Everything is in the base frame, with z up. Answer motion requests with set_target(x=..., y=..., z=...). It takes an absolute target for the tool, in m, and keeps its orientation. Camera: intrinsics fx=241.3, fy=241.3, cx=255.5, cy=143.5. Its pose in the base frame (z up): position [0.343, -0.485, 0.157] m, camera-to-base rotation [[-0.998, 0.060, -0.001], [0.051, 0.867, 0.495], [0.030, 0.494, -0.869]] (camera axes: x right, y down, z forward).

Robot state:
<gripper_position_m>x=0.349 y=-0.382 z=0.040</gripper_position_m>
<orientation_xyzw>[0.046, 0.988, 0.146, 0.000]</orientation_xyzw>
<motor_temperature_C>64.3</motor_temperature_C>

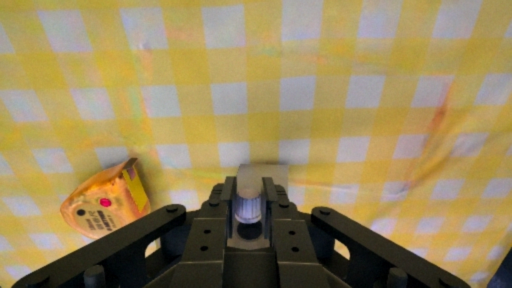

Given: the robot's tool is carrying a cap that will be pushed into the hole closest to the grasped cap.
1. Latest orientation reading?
[0.046, 0.988, 0.146, 0.000]

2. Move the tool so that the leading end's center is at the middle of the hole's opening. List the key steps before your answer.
Now at x=0.349 y=-0.382 z=0.040
Move by x=-0.001 y=0.009 z=0.003
x: 0.349 - 0.001 = 0.348
y: -0.382 + 0.009 = -0.373
z: 0.040 + 0.003 = 0.043
Answer: set_target(x=0.348, y=-0.373, z=0.043)
